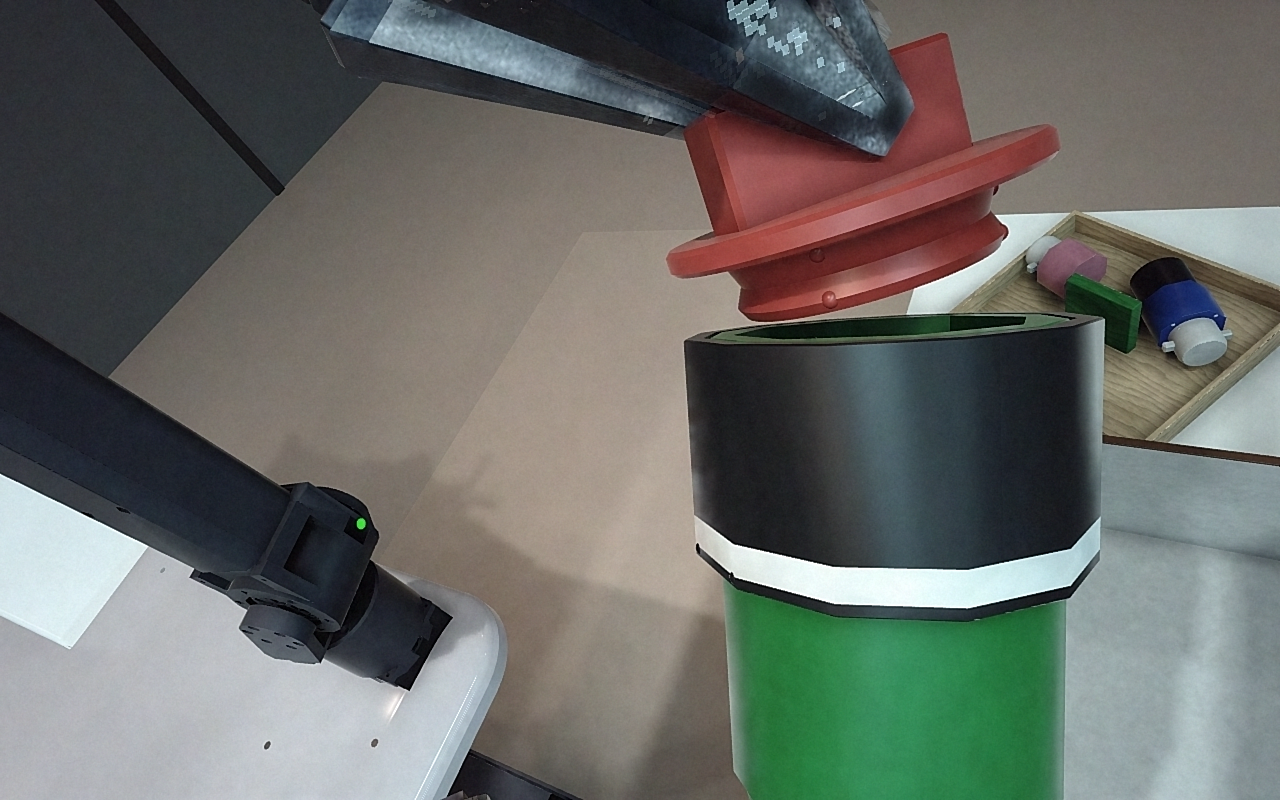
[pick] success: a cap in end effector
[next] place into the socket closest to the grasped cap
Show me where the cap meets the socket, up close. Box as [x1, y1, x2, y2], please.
[520, 0, 1170, 650]
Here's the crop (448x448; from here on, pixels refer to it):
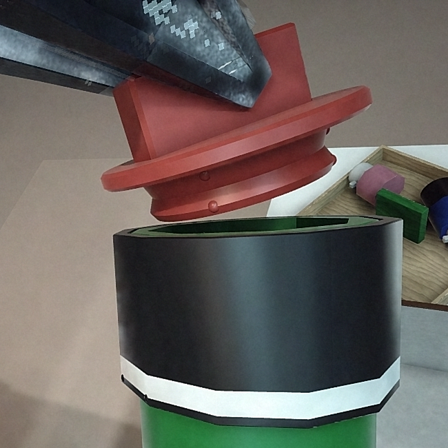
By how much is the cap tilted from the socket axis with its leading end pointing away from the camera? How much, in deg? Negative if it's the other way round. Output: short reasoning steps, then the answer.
If it were straight, the cap would be seen about 90° from end-on
It's seen about 81° from end-on
Its back end leans 90 - 81 = 9° towards the camera, so its leading end points away from the camera
Final answer: 9
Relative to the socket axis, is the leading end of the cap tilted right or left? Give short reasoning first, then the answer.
Leading end at [238, 192]
20 mm back along its center line: [215, 105]
If it were straight, that would be at [236, 101]
The difference has a component of 20.9 px left
At about 4.72 px/mm, that's 20.9 / 4.72 = 4.4 mm
Its back end leans asin(4.4 / 20) = 13° that way, so its leading end points right
Final answer: Right
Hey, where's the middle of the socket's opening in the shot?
[246, 224]
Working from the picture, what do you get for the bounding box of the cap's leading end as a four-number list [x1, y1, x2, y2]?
[153, 162, 338, 223]
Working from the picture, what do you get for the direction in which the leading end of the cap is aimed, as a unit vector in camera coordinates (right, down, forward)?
[0.33, 0.92, 0.22]
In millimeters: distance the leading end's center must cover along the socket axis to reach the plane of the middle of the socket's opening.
7.6 mm
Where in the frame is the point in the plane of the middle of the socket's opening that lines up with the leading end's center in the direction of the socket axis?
[239, 225]
